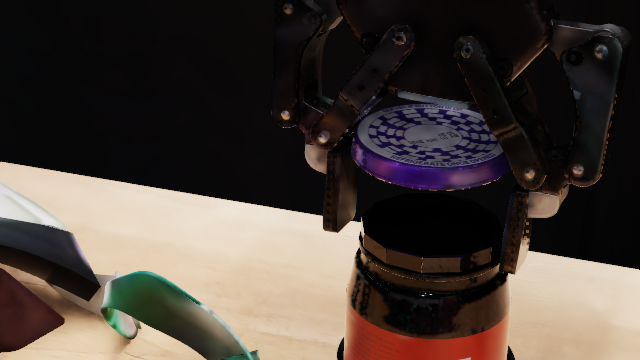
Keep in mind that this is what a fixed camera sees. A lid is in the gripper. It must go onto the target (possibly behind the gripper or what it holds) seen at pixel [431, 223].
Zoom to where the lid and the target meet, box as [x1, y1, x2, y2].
[320, 60, 560, 300]
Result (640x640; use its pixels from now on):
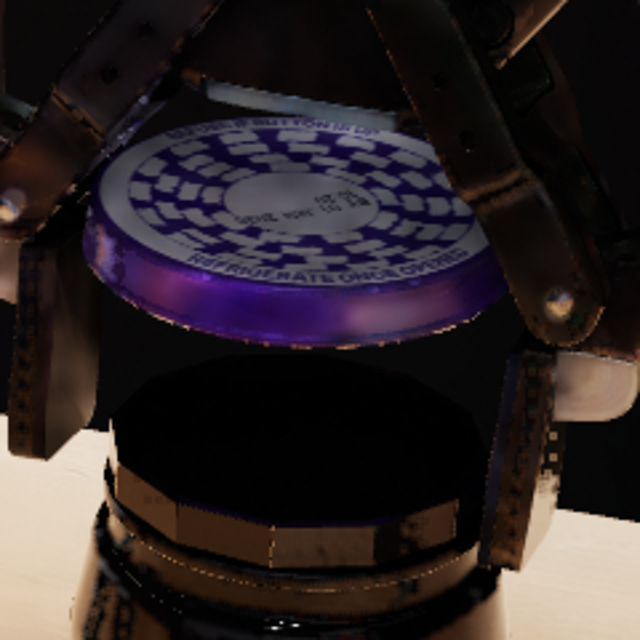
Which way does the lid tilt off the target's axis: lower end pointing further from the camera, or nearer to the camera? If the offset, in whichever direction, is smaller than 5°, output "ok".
ok
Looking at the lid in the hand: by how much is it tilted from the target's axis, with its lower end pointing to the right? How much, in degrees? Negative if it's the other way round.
0
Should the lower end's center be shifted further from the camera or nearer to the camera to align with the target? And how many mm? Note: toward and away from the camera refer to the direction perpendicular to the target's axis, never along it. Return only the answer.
5.7 mm nearer
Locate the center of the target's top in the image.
[297, 435]
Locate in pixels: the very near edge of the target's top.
[292, 527]
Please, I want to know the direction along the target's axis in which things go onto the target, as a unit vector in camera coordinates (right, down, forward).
[-0.01, 0.90, 0.43]
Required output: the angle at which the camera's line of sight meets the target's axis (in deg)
62
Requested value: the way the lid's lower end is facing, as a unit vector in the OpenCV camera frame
[-0.01, 0.89, 0.45]
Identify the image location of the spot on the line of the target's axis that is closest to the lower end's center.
[307, 265]
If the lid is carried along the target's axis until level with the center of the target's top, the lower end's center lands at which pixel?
[288, 418]
